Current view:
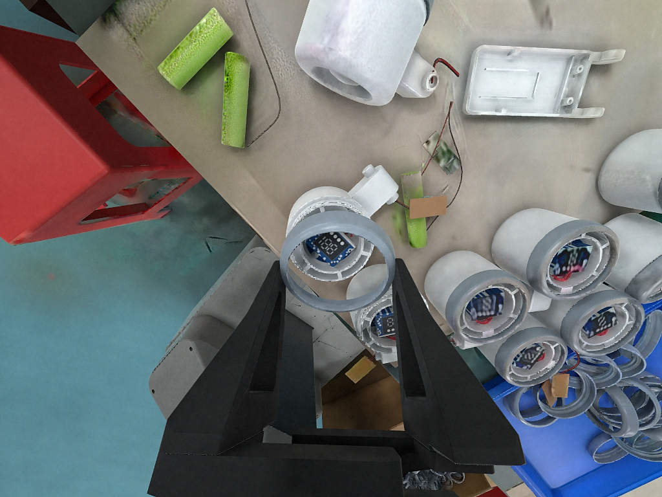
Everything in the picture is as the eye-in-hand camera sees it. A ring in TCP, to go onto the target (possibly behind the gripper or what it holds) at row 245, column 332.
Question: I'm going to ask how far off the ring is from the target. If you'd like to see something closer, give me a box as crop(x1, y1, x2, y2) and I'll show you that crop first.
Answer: crop(250, 150, 420, 320)
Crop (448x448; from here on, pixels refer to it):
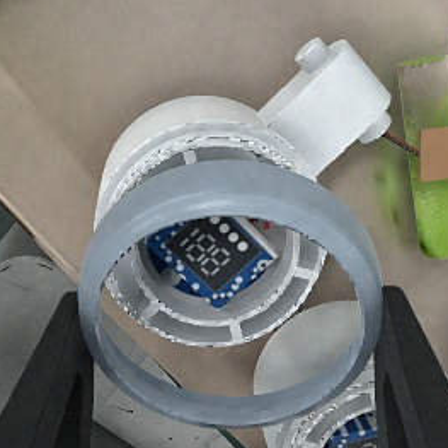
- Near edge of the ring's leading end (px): (186, 163)
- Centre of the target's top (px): (216, 251)
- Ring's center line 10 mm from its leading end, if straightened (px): (236, 316)
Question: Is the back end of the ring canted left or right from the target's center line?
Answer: Left
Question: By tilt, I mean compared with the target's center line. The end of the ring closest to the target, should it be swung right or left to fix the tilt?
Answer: It should be swung left.
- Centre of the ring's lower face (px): (230, 294)
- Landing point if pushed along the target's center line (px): (218, 253)
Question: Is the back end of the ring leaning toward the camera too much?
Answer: No
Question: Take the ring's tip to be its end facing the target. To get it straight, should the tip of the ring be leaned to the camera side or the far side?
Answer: Lean it 10.0° to the far side.
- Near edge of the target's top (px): (185, 144)
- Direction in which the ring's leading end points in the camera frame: [0.05, -0.56, 0.83]
